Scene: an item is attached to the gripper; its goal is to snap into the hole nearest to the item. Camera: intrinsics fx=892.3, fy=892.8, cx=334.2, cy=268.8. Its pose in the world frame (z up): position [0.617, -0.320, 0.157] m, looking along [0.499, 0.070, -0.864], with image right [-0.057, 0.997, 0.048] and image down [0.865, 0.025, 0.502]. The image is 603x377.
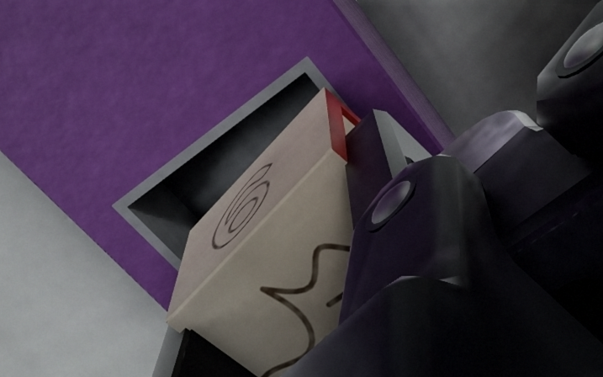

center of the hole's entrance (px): (284, 220)
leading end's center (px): (327, 220)
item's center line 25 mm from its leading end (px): (335, 292)
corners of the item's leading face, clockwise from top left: (324, 84), (463, 211), (329, 340), (190, 229)
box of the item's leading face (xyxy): [190, 84, 463, 340]
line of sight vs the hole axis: 27°
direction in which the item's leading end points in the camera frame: [-0.05, -0.42, 0.91]
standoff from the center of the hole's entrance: 5.0 mm
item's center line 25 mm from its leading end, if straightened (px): (335, 309)
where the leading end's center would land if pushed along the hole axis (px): (325, 206)

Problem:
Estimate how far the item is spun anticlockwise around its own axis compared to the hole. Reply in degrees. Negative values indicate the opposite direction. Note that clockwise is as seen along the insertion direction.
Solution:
10

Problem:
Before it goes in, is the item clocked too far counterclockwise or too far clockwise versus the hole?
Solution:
counterclockwise

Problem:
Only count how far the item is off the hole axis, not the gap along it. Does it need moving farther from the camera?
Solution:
Yes.

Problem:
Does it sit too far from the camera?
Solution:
No.

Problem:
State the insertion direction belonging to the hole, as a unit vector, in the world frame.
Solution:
[0.00, 0.00, -1.00]

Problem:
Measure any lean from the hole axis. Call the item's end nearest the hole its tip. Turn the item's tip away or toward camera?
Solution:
toward

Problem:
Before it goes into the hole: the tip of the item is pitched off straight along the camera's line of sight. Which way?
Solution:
Away from the lens

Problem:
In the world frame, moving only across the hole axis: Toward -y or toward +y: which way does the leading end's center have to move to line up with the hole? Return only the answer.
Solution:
-y

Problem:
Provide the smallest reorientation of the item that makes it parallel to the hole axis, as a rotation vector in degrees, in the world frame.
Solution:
[0, 6, 0]

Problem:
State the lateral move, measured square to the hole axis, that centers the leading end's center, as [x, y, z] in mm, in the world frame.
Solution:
[2.7, -6.5, 0.0]
